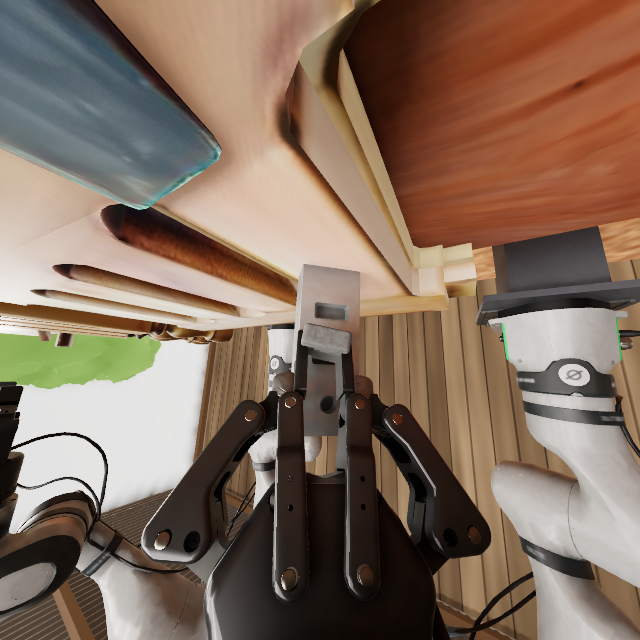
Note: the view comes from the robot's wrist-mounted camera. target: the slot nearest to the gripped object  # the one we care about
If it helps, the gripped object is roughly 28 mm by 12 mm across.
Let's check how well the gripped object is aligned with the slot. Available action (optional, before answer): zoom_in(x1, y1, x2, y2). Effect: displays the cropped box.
zoom_in(260, 300, 360, 400)
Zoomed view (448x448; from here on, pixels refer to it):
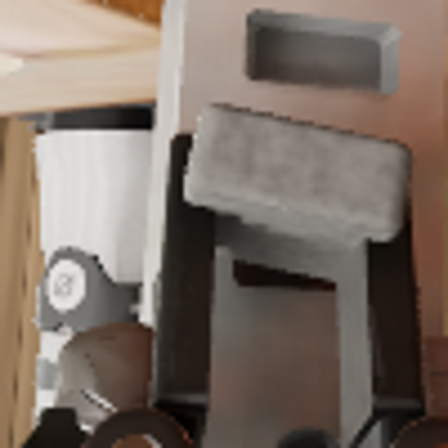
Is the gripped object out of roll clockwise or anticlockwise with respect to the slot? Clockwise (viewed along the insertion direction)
clockwise
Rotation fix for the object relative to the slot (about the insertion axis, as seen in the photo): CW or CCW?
CCW
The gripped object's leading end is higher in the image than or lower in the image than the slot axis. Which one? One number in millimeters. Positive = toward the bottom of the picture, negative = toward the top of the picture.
-2.7
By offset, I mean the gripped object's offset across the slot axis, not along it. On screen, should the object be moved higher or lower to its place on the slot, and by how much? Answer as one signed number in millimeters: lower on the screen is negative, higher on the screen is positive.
-2.7 mm
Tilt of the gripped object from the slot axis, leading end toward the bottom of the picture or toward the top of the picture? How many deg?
down, 8°
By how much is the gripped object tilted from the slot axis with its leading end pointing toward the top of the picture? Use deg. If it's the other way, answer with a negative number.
-8
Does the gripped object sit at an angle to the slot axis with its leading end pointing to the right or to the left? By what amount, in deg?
right, 7°
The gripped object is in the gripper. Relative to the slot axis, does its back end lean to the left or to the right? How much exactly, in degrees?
left, 7°
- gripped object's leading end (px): [271, 232]
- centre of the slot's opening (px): [316, 251]
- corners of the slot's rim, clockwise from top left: [236, 207], [396, 218], [394, 294], [231, 285]
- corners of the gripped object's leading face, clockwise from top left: [198, 180], [358, 214], [346, 285], [182, 249]
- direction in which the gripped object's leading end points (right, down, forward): [-0.09, 0.34, 0.94]
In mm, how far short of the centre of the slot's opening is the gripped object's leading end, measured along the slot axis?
Unclear from this far: about 2 to 21 mm. A closer look would help.
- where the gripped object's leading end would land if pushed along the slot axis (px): [258, 235]
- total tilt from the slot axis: 11°
